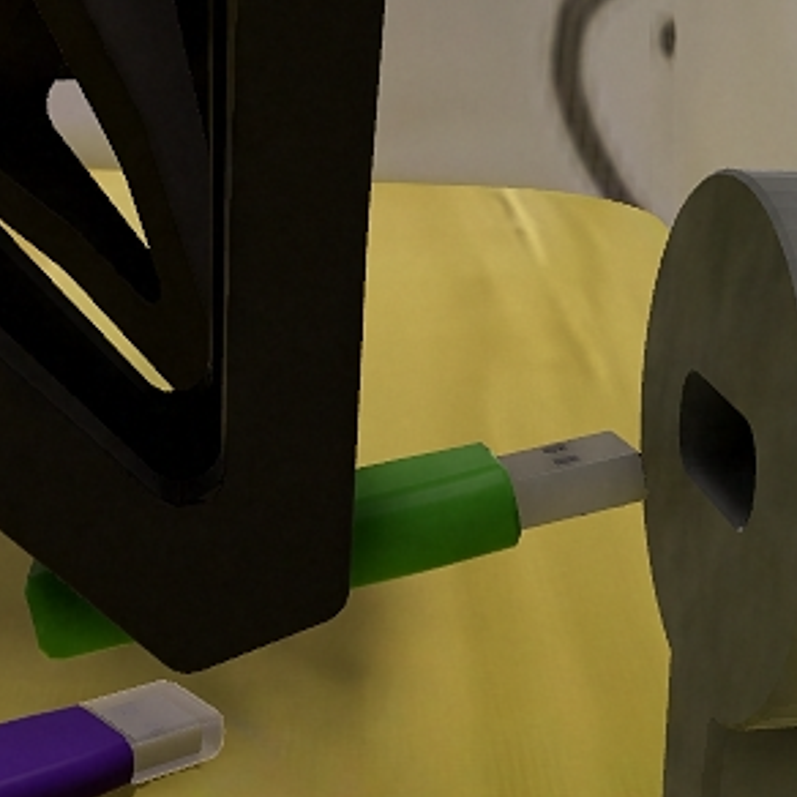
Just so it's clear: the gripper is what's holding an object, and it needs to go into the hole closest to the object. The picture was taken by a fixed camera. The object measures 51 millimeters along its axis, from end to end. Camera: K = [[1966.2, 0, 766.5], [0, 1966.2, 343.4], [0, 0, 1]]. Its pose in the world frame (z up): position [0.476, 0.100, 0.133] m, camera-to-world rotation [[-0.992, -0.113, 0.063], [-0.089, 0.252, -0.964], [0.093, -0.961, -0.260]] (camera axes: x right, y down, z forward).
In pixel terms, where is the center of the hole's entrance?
(715, 447)
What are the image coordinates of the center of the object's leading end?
(631, 463)
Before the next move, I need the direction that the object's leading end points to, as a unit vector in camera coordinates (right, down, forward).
[0.95, -0.21, 0.25]
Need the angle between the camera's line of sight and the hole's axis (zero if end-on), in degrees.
72
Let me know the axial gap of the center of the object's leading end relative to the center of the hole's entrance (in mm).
5.1
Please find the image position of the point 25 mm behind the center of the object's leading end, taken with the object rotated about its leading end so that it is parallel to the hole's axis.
(344, 469)
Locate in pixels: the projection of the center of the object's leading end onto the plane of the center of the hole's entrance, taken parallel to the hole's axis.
(686, 462)
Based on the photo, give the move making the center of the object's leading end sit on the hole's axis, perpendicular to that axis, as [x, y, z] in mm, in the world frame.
[-3.1, 6.8, 3.9]
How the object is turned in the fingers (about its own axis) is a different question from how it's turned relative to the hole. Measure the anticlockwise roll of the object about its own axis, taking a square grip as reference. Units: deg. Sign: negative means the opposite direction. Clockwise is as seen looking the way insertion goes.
9
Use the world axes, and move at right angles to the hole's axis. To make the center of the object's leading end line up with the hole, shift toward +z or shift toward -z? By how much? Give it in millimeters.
3.9 mm +z
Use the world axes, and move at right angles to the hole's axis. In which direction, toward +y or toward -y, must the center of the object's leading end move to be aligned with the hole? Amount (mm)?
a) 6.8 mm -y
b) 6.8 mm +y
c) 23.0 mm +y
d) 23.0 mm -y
b
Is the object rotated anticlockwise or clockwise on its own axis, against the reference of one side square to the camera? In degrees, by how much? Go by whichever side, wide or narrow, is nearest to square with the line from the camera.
12° clockwise
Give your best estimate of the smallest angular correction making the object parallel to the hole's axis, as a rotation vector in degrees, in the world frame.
[5, -12, 1]
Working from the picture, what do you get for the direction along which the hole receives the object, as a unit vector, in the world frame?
[-0.91, -0.41, 0.00]
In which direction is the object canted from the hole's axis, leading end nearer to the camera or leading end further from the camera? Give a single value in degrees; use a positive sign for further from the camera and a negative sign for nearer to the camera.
-6
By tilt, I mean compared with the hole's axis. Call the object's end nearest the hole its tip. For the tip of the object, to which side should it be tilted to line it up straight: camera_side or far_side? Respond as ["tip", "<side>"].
["tip", "far_side"]
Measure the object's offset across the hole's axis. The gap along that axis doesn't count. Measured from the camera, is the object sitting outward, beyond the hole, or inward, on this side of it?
Outward
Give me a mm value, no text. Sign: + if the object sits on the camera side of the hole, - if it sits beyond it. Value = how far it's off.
-8.3
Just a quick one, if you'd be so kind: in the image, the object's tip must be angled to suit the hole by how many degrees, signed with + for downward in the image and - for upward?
+12°
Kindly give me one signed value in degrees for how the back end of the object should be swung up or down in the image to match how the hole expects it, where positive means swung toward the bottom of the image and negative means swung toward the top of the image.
-12°
